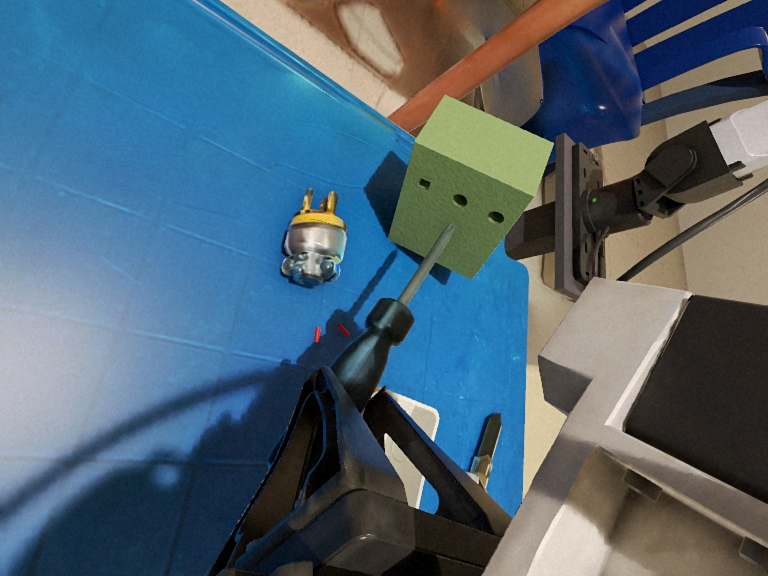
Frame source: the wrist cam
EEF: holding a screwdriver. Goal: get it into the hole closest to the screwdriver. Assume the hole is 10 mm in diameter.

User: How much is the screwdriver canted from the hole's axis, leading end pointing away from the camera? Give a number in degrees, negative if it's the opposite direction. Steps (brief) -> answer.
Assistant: If it were straight, the screwdriver would be seen about 48° from end-on
It's seen about 48° from end-on
Its rear end leans 48 - 48 = 0°
=> 0

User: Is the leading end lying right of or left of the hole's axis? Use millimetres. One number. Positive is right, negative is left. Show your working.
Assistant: Leading end at [453, 223], hole at [459, 200]
Gap along the axis ≈ 16.4 mm
Pushed straight in, it lands at [462, 205]
Its miss has a component of 4.8 px right
Scale that way ≈ 1.63 px/mm
Offset = 4.8 / 1.63 = 2.9 mm
=> 2.9

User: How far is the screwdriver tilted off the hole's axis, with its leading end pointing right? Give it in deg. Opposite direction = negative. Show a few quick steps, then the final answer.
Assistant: Leading end at [453, 223]
50 mm back along its center line: [414, 283]
If it were straight, that would be at [422, 288]
The difference has a component of 8.8 px left
At about 1.88 px/mm, that's 8.8 / 1.88 = 4.7 mm
Its rear end leans asin(4.7 / 50) = 5° that way, so its leading end points right
=> 5

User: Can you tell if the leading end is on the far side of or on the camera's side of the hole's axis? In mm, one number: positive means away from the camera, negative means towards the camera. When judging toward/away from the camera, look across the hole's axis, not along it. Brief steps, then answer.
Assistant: Leading end at [453, 223], hole at [459, 200]
Gap along the axis ≈ 16.4 mm
Pushed straight in, it lands at [462, 205]
Its miss has a component of 2.7 px away from the camera
Scale that way ≈ 1.2 px/mm
Offset = 2.7 / 1.2 = 2.3 mm
=> 2.3
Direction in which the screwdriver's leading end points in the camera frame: [0.50, -0.72, 0.48]
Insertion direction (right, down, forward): [0.42, -0.77, 0.47]
